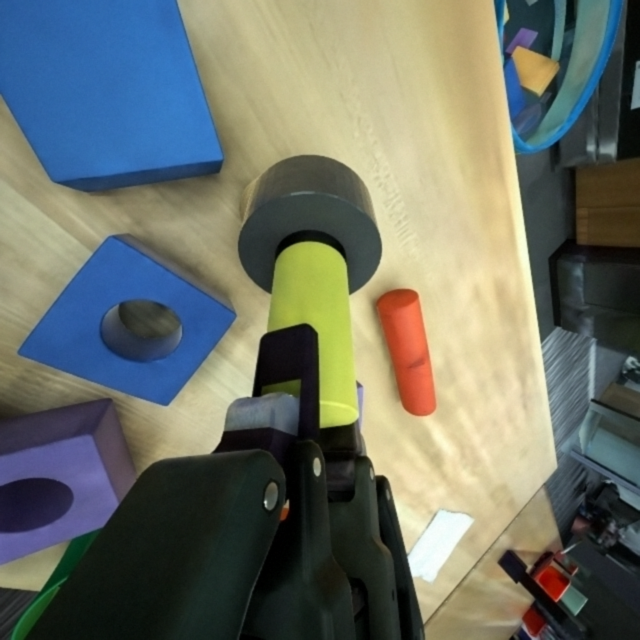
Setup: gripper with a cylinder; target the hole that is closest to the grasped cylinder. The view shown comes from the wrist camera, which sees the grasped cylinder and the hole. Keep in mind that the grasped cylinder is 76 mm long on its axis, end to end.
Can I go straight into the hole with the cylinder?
Yes. It's lined up and straight, so slide it straight in.
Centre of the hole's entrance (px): x=310, y=261
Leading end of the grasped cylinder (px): x=311, y=270
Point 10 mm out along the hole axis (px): x=310, y=274
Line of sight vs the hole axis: 42°
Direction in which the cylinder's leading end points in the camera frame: [-0.01, -0.83, 0.55]
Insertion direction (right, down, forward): [-0.02, -0.82, 0.57]
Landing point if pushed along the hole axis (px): x=311, y=261
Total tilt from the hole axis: 1°
